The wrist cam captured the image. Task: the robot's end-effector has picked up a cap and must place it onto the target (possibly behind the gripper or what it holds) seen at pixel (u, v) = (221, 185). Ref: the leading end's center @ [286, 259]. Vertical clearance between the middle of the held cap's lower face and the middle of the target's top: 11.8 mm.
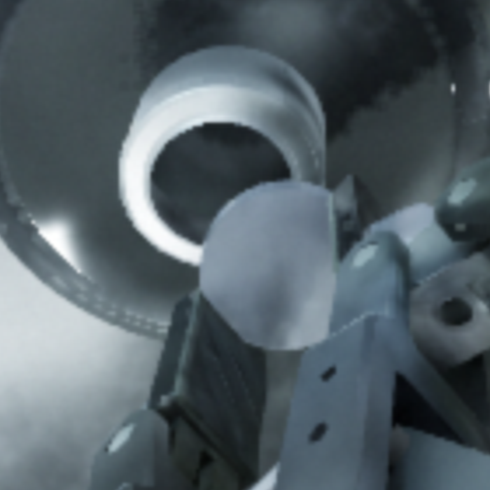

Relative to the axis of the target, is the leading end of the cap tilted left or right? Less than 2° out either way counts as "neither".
neither
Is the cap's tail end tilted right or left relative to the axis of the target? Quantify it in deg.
0°
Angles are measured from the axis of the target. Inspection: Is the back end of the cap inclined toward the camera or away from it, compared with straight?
The back end is inclined 7° toward the camera.
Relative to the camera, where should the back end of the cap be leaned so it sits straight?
Away from the camera
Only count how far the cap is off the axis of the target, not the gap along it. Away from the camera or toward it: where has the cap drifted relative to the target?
Away from it
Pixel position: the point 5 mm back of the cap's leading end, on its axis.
[286, 270]
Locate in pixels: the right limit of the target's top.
[296, 191]
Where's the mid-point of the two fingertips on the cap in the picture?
[295, 269]
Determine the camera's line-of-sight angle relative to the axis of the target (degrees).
28
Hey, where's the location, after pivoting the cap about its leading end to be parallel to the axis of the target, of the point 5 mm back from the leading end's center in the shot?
[285, 273]
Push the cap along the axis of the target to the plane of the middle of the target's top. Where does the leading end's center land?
[287, 228]
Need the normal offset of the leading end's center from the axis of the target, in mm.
18.0
